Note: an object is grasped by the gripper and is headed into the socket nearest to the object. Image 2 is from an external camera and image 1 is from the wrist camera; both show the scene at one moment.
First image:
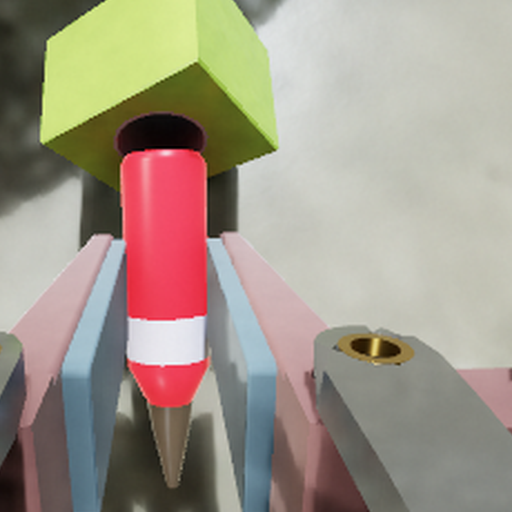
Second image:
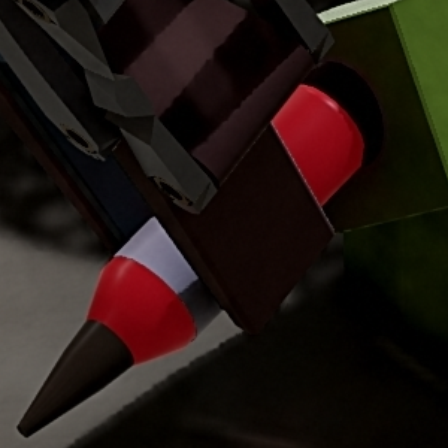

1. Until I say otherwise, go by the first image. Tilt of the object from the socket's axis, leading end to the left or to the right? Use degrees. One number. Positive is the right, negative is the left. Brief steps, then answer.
Leading end at (162,154)
50 mm back along its center line: (169,390)
If it were straight, that would be at (169,400)
The difference has a component of 1.5 px to the right
At about 5.12 px/mm, that's 1.5 / 5.12 = 0.3 mm
Its back end leans asin(0.3 / 50) = 0° that way
=> 0

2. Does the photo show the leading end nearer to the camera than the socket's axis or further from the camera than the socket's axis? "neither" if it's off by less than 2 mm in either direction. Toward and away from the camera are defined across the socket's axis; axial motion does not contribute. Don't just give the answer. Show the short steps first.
The first image: leading end at (162,154), socket at (160,142)
The second image: leading end at (327,120), socket at (339,116)
Let g be the gap along the axis, d the offset away from the first image's camera, and s the offset to the right in the first image
s ≈ 0.4 mm
In the first image it looks 2.5 mm out along the axis: 0.81 g + 0.58 d = 2.5
In the second image it looks -0.2 mm across the axis (down is positive): 0.76 d + 0.65 s = -0.2
Solving: g = 3.5 mm, d = -0.6 mm
=> neither

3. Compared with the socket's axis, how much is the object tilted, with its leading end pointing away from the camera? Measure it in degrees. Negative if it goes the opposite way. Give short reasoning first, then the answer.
If it were straight, the object would be seen about 56° from end-on
It's seen about 83° from end-on
Its back end leans 83 - 56 = 27° further from the camera, so its leading end points nearer to the camera
=> -27
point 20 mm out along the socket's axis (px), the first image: (162,228)
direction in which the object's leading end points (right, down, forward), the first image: [-0.03, -0.99, -0.13]
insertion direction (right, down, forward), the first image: [-0.02, -0.94, 0.34]
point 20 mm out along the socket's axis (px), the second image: (254,153)
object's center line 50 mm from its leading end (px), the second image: (118,334)
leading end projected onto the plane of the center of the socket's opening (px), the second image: (341,114)
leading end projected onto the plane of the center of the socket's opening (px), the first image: (162,140)

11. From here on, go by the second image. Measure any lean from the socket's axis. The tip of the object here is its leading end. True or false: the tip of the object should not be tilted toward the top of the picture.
True

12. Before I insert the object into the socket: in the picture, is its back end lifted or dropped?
Dropped

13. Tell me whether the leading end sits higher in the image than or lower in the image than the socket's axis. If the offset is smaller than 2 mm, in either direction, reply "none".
none

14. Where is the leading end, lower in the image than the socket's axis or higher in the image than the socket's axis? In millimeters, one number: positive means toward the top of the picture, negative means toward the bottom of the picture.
+0.2

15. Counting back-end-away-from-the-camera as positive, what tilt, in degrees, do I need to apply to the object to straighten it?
-18 degrees

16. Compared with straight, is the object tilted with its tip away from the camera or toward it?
It's tilted with its tip toward the camera.

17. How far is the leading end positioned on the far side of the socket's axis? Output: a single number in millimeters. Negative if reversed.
-0.6
